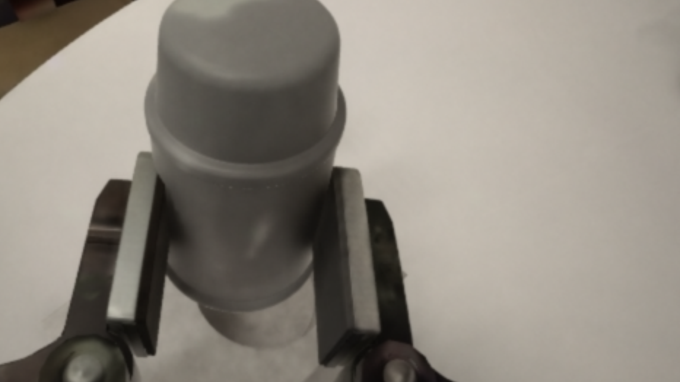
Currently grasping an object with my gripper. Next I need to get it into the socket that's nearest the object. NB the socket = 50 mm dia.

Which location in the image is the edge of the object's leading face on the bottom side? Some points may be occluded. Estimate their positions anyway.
[237, 315]

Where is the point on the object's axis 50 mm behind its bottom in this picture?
[249, 105]

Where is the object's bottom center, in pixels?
[238, 235]

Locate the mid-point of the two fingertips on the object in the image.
[243, 182]

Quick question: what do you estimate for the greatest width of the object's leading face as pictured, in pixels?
162 px

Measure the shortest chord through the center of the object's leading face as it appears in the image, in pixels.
142 px

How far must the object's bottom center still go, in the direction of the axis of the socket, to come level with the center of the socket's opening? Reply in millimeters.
Can't tell exactly when looking along the axis: probably 34 to 52 mm. A look from the side would settle it.

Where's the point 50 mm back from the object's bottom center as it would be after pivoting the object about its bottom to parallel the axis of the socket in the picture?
[244, 144]

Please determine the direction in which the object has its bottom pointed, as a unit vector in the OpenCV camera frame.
[-0.07, 0.59, 0.81]

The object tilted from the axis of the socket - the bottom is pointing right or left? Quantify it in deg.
left, 1 degree

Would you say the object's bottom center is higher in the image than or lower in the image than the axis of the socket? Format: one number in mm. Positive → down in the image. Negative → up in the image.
-1

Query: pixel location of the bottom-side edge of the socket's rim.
[263, 348]

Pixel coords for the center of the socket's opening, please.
[262, 273]

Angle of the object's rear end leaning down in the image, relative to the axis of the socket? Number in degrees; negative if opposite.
-10

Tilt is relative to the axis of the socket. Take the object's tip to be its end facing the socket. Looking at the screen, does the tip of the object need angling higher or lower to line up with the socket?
Higher

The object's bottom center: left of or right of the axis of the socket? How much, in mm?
left, 9 mm

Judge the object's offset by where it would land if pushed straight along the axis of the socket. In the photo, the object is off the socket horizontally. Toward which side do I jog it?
The right side

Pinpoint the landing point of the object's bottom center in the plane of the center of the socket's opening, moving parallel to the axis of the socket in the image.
[236, 271]
